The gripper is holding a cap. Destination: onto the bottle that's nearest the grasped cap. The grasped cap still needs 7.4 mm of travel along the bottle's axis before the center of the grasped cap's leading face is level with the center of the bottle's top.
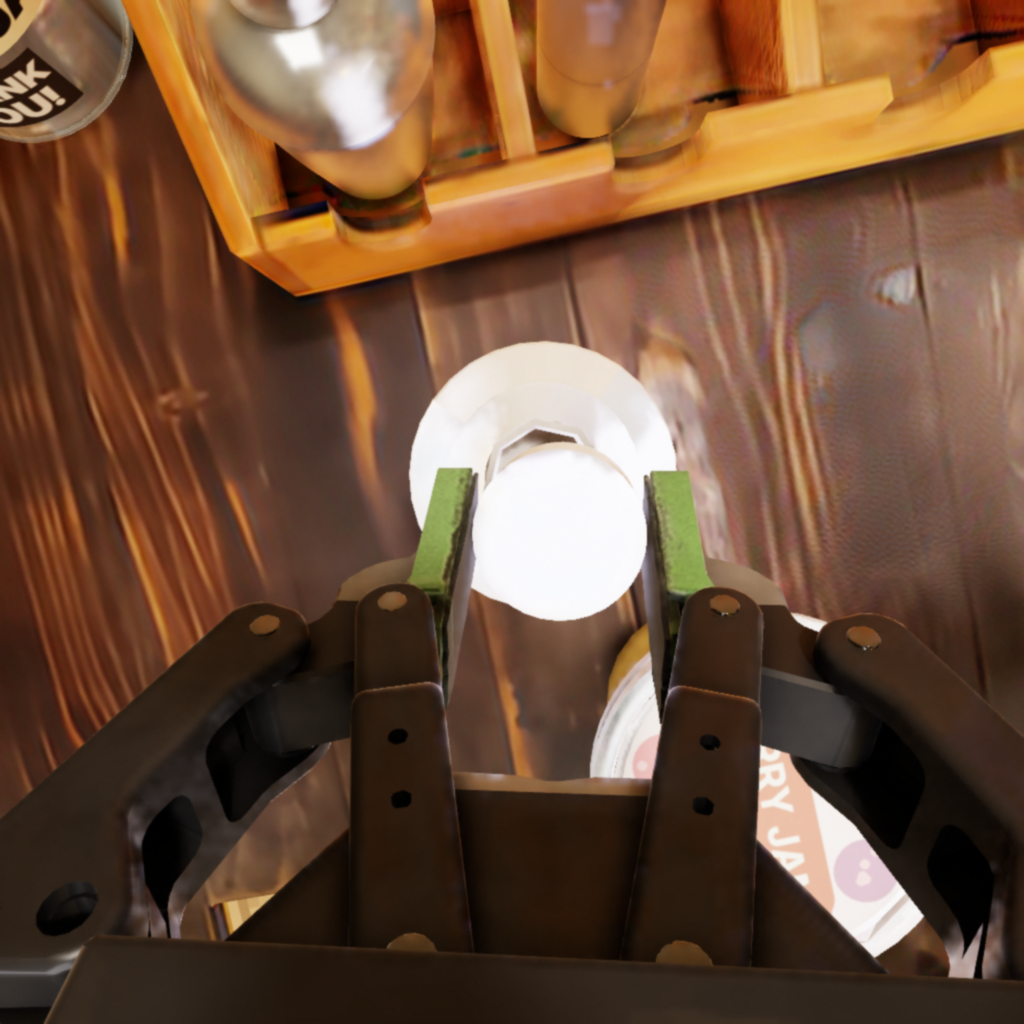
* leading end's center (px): [561, 519]
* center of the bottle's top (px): [544, 480]
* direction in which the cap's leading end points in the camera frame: [0.09, -0.16, 0.98]
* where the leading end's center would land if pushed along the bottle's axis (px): [560, 517]
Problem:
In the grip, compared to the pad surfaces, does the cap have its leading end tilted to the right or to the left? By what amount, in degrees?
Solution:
right, 1°
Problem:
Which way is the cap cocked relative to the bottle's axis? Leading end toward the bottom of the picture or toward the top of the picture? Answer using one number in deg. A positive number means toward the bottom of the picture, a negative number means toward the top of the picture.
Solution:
-6
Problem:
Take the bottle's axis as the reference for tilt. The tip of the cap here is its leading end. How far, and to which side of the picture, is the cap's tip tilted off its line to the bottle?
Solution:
3° to the right
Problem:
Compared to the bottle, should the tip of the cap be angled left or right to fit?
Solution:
Left.
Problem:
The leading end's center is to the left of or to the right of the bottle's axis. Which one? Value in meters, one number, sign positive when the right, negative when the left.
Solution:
0.0035
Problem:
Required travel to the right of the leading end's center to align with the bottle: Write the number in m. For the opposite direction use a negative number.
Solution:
-0.0035
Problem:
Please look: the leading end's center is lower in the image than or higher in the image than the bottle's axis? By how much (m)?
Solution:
lower, 0.0081 m
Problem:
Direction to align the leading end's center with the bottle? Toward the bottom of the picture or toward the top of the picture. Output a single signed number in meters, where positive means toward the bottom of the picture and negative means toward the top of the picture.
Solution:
-0.0081
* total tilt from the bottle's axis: 7°
